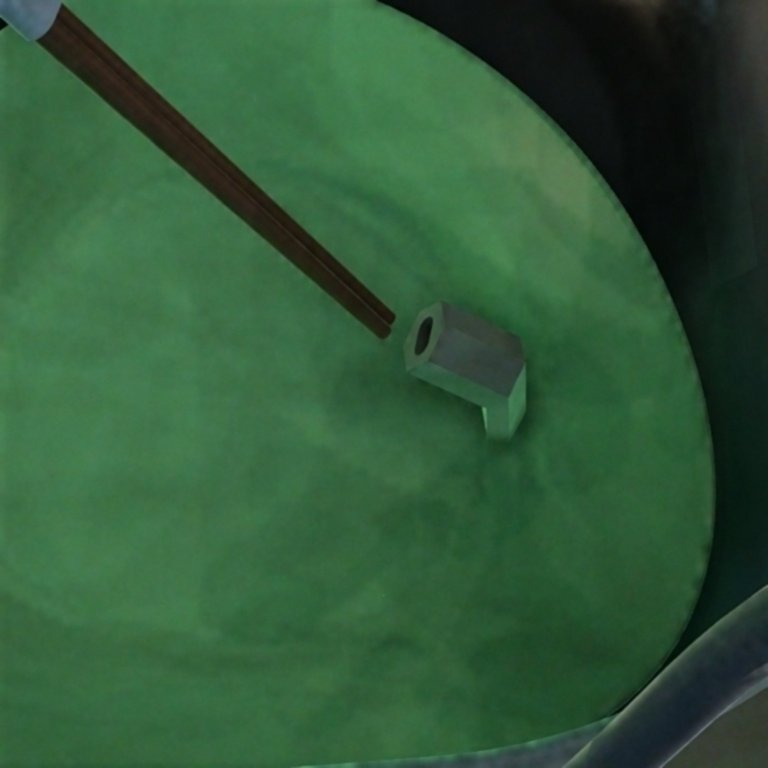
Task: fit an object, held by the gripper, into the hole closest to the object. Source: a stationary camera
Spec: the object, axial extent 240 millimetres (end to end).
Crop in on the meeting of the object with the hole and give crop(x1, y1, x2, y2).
crop(270, 210, 470, 410)
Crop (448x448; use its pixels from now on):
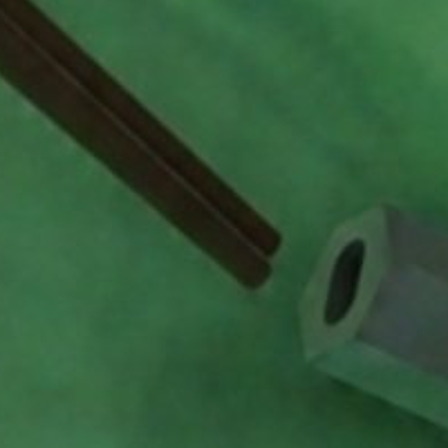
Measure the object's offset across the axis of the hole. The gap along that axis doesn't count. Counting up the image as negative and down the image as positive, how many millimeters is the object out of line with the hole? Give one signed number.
+2 mm
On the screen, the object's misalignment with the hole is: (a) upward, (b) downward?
(b) downward
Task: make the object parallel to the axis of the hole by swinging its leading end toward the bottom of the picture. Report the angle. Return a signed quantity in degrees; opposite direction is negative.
-13.7
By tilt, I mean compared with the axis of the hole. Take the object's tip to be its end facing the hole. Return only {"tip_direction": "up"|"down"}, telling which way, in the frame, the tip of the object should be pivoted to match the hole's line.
{"tip_direction": "up"}
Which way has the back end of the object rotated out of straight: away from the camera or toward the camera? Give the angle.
Toward the camera, 13.6°
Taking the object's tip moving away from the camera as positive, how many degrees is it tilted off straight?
13.6°
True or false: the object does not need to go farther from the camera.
True
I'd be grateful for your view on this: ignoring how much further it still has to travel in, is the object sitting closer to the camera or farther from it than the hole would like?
farther
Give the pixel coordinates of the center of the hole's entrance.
[344, 282]
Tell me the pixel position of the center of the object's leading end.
[264, 262]
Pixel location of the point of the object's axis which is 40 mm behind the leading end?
[25, 47]
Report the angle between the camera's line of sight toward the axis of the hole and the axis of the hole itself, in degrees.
65.4°
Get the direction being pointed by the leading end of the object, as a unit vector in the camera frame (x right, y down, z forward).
[0.60, 0.53, 0.60]
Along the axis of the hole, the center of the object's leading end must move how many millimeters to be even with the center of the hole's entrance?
8 mm
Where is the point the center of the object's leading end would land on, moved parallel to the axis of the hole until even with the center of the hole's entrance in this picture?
[325, 290]
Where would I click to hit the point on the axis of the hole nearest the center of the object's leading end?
[282, 253]
